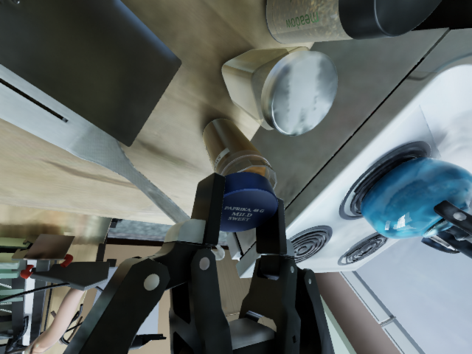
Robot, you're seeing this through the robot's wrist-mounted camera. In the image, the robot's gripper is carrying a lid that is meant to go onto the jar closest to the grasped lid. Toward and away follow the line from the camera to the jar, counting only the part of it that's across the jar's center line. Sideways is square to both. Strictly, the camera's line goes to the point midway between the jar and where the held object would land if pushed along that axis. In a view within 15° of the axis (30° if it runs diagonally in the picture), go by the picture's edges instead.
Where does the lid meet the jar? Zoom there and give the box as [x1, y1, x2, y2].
[180, 130, 320, 270]
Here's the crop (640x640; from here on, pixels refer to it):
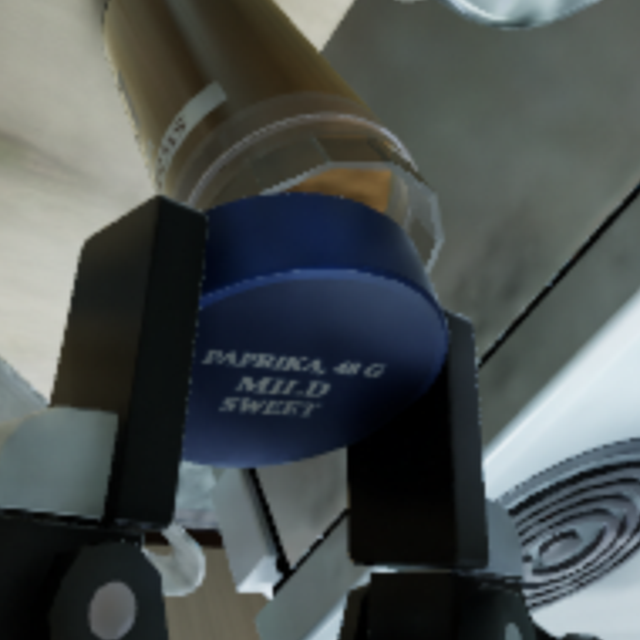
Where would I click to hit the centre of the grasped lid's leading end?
(268, 310)
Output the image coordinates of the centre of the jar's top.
(327, 268)
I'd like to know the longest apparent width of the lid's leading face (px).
318 px
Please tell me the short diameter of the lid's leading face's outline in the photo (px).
201 px
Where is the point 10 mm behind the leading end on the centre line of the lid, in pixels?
(281, 363)
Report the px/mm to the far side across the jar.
4.2
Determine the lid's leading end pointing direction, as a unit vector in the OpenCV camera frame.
[-0.17, -0.68, 0.72]
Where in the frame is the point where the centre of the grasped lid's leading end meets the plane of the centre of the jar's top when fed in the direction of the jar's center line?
(254, 281)
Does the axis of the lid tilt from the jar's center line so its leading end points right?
Yes
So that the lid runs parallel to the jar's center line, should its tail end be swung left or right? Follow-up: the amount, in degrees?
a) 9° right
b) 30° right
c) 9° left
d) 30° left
a
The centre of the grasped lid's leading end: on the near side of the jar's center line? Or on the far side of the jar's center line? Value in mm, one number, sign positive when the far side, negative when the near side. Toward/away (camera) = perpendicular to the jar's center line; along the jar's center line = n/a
-5.3
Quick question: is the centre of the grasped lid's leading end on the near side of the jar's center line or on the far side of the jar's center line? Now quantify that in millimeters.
Near side, 5.3 mm
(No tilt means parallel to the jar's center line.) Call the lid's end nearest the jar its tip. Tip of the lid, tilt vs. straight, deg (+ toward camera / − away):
3°
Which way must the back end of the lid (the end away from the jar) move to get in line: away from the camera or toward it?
Toward it
